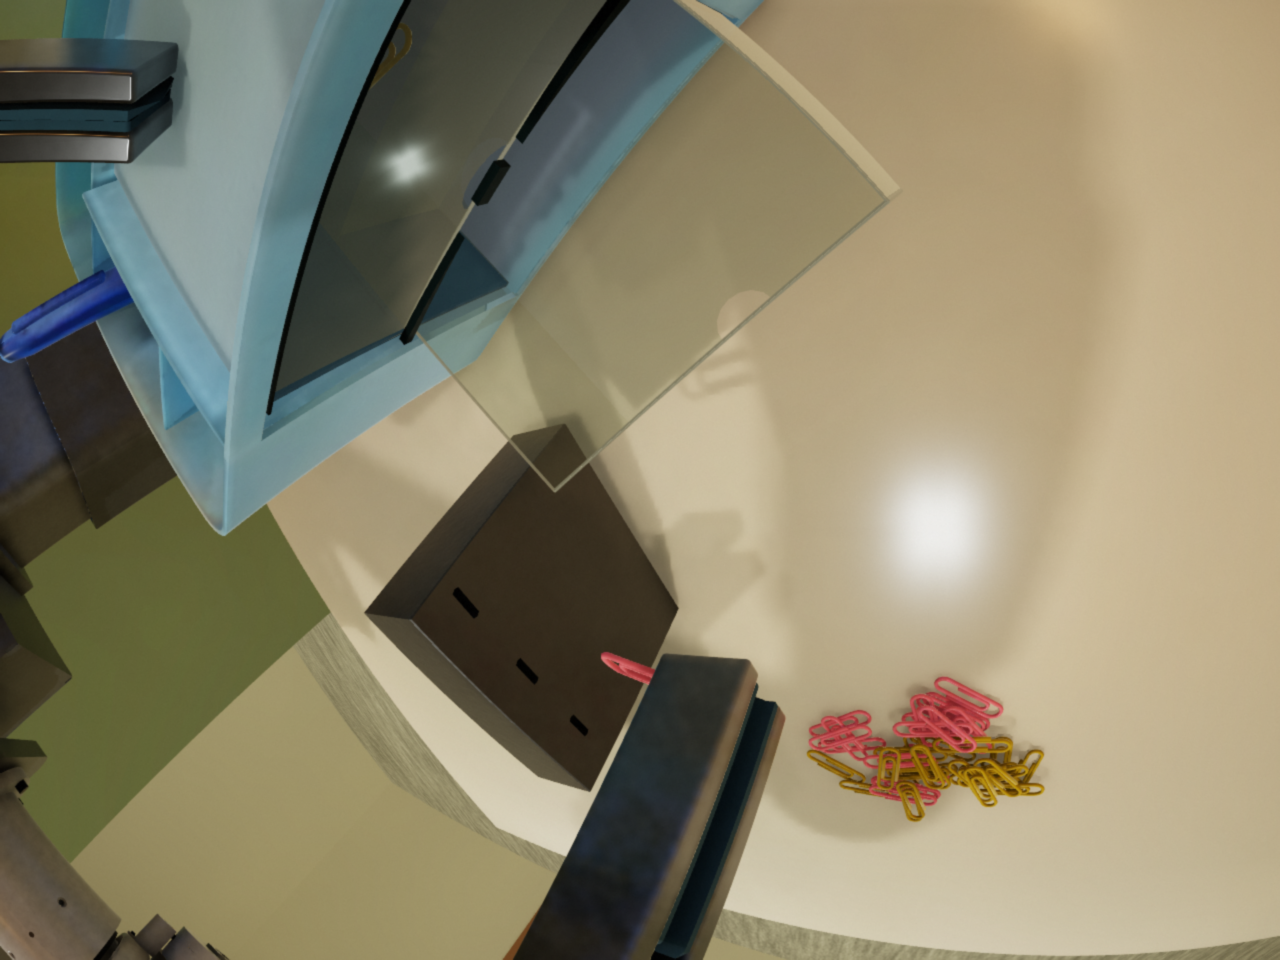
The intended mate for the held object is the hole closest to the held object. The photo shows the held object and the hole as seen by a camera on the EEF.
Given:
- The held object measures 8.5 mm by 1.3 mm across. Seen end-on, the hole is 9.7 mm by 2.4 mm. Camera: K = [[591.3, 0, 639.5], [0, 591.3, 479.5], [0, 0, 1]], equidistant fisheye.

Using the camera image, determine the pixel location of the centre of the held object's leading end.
[603, 659]
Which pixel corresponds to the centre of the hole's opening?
[527, 671]
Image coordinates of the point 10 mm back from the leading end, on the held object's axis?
[633, 670]
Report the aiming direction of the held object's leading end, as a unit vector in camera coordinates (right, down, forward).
[-0.71, -0.05, 0.70]
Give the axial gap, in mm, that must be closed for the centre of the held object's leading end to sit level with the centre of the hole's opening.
24.2 mm
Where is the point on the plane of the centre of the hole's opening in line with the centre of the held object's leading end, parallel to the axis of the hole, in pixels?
[533, 651]
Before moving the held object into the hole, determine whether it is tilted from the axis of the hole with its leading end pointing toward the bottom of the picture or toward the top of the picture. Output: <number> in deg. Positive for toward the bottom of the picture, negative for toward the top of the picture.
-12
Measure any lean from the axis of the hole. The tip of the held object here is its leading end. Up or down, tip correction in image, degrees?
Down 12°
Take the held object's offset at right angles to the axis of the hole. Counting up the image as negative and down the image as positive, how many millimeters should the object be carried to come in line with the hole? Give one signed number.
+5.7 mm
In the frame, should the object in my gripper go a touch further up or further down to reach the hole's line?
down
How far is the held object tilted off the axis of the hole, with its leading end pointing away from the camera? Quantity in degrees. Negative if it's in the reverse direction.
6
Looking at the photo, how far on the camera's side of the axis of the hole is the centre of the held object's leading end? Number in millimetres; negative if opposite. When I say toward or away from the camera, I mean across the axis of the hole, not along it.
-1.2
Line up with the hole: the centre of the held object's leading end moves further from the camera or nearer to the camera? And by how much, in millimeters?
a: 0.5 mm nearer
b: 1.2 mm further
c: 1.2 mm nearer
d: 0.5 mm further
c
